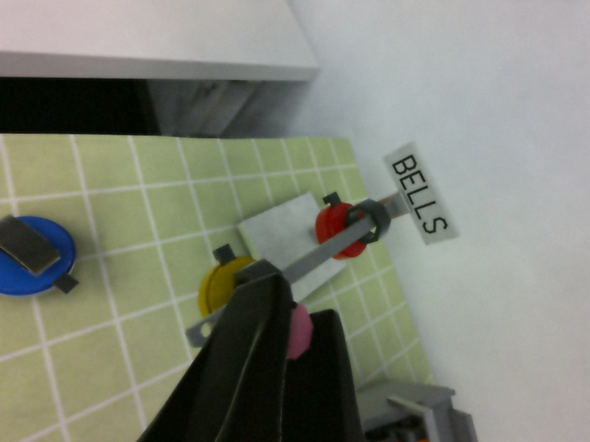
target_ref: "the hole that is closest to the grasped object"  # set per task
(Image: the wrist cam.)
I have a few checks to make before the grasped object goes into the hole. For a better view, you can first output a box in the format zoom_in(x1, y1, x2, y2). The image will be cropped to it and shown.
zoom_in(150, 280, 250, 380)
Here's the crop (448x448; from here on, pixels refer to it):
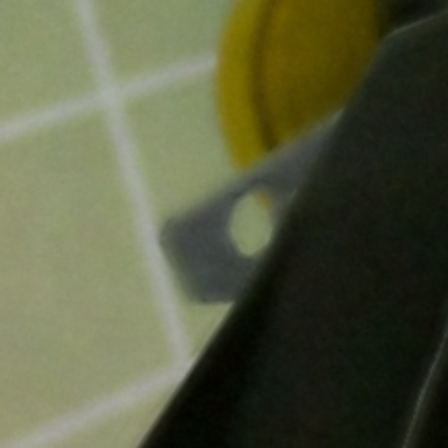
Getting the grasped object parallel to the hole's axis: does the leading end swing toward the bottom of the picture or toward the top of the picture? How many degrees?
down, 1 degree
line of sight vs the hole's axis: 20 degrees
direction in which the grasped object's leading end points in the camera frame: [-0.67, 0.24, 0.70]
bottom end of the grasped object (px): [278, 215]
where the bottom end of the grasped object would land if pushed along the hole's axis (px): [229, 217]
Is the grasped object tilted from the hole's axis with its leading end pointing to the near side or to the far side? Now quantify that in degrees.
near side, 7 degrees
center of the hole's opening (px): [265, 222]
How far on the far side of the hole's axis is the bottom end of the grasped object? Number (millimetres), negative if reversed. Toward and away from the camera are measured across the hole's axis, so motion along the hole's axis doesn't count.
-3.5
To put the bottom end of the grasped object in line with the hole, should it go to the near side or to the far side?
far side
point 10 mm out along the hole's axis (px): [305, 221]
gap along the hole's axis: 12.6 mm
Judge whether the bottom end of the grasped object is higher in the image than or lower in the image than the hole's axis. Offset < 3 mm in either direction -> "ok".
ok
